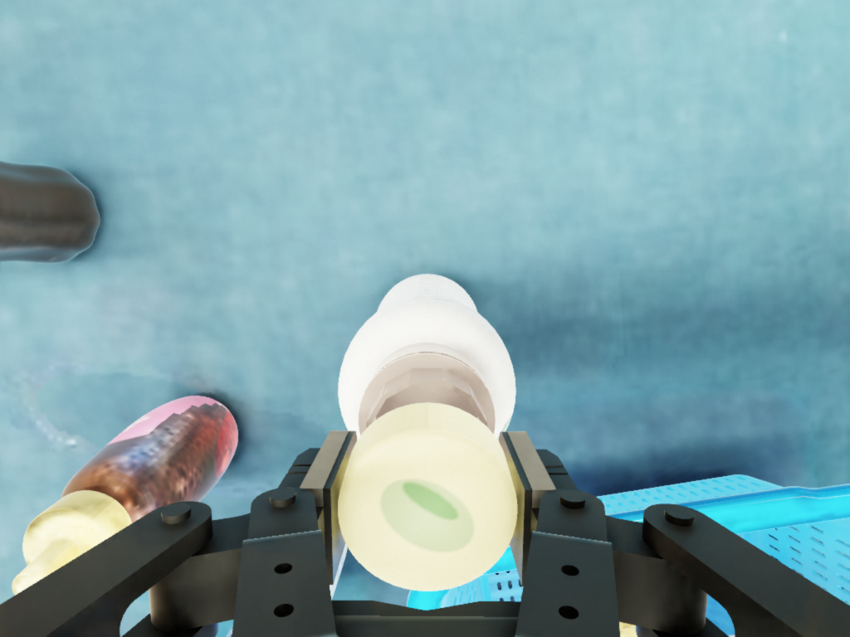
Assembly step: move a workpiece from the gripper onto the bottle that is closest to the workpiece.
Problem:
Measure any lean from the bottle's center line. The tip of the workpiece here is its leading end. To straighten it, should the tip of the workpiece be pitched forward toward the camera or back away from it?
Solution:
The tip should be pitched back away from the camera.
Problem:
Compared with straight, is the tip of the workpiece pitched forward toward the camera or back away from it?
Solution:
The tip is pitched forward toward the camera.
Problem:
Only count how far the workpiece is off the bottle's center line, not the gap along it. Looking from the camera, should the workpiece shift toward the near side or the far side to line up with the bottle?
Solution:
Near side
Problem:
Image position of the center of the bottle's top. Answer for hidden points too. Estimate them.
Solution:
(427, 438)
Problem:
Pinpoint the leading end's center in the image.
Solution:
(427, 475)
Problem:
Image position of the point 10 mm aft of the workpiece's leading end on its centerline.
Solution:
(427, 496)
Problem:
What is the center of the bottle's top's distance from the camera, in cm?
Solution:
15.8 cm
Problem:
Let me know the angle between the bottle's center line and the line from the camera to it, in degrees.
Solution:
20
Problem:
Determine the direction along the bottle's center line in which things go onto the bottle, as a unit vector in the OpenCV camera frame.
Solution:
[0.01, -0.14, 0.99]
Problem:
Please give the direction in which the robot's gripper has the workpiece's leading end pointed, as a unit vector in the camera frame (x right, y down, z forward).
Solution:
[0.01, -0.22, 0.97]
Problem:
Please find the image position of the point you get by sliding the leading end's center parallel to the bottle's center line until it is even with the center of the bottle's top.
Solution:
(427, 452)
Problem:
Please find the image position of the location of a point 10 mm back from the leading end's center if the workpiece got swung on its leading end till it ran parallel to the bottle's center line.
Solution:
(427, 493)
